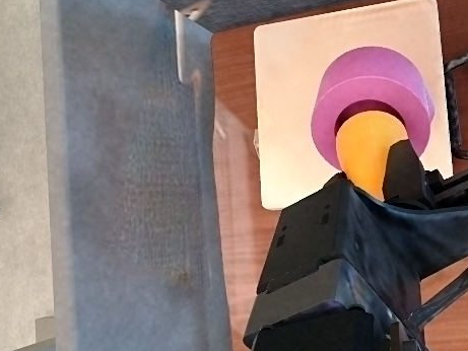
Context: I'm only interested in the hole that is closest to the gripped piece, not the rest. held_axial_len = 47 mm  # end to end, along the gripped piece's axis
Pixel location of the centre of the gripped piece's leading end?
(371, 138)
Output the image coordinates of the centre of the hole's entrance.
(370, 131)
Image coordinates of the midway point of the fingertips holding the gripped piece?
(376, 173)
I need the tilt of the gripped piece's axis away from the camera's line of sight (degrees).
41°
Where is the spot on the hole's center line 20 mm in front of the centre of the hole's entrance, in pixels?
(369, 153)
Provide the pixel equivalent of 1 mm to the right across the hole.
1.9
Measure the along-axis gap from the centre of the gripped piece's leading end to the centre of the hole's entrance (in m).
0.0063 m
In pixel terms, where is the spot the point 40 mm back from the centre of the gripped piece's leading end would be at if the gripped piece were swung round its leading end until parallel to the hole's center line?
(369, 187)
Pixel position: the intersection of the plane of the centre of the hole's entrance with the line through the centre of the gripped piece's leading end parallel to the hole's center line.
(371, 132)
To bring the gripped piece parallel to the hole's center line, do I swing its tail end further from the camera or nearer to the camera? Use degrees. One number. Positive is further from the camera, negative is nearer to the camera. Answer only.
-7
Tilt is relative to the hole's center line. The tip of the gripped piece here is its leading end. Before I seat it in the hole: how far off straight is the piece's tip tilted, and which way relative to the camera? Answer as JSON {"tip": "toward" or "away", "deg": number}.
{"tip": "toward", "deg": 7}
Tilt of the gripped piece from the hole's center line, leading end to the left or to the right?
left
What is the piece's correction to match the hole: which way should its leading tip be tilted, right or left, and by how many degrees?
Right, 8 degrees
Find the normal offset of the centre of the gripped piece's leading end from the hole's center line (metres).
0.0007 m
